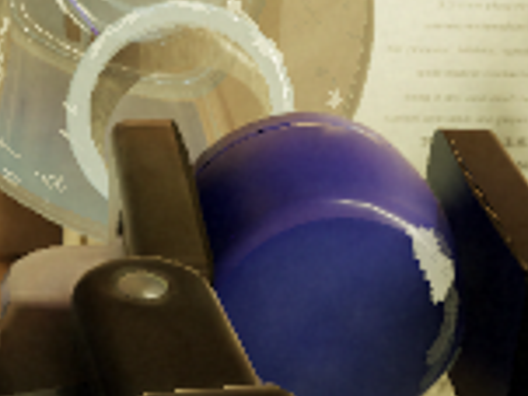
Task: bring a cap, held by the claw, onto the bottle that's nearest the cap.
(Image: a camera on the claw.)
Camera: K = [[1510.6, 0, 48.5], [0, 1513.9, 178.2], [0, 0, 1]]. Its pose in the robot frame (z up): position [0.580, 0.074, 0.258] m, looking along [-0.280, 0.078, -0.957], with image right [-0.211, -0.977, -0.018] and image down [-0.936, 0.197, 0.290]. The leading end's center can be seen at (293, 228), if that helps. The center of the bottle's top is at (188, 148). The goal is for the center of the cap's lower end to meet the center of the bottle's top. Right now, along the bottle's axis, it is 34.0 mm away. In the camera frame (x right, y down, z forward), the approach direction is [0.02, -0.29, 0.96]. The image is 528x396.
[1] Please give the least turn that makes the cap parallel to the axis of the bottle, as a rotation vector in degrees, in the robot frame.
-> [-1, 9, 0]
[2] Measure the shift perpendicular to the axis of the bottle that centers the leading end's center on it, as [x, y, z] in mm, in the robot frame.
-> [1.7, 9.2, 0.0]
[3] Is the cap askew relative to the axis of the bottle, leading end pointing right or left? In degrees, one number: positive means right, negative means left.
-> 0
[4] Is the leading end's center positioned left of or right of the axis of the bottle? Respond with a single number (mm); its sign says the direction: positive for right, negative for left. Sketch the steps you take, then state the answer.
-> Leading end at (293, 228), bottle at (188, 148)
Gap along the axis ≈ 34.0 mm
Pushed straight on, it lands at (258, 147)
Its miss has a component of 66.6 px right
Scale that way ≈ 7.49 px/mm
Offset = 66.6 / 7.49 = 8.9 mm
So: 8.9
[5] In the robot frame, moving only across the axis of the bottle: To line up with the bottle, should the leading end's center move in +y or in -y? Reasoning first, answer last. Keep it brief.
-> Move right ≈ -8.9 mm, along [0.14, -0.99, 0.00]
Move away from the camera ≈ -2.9 mm, along [-0.99, -0.14, 0.00]
y: -8.9 × -0.99 + -2.9 × -0.14 = 9.2 mm
So: +y
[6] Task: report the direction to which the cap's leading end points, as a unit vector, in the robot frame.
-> [0.15, 0.02, -0.99]
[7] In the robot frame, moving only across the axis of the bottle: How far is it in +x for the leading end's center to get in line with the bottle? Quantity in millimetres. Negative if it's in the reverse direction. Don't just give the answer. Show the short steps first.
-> Move right ≈ -8.9 mm, along [0.14, -0.99, 0.00]
Move away from the camera ≈ -2.9 mm, along [-0.99, -0.14, 0.00]
x: -8.9 × 0.14 + -2.9 × -0.99 = 1.6 mm
So: 1.6
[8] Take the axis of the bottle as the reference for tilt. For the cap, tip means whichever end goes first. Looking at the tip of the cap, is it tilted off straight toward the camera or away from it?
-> Toward
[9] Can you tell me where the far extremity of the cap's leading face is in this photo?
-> (327, 334)
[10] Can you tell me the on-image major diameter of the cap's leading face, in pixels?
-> 264 px
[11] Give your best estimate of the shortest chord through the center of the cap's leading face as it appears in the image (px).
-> 229 px
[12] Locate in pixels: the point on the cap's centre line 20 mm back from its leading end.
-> (328, 318)
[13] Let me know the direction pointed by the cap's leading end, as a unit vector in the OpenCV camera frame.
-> [-0.03, -0.42, 0.91]
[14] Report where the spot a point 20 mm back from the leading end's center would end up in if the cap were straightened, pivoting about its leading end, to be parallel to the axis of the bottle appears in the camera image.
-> (320, 293)
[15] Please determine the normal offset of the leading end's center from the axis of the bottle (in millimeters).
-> 9.4 mm
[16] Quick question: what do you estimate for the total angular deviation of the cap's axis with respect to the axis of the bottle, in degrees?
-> 9°
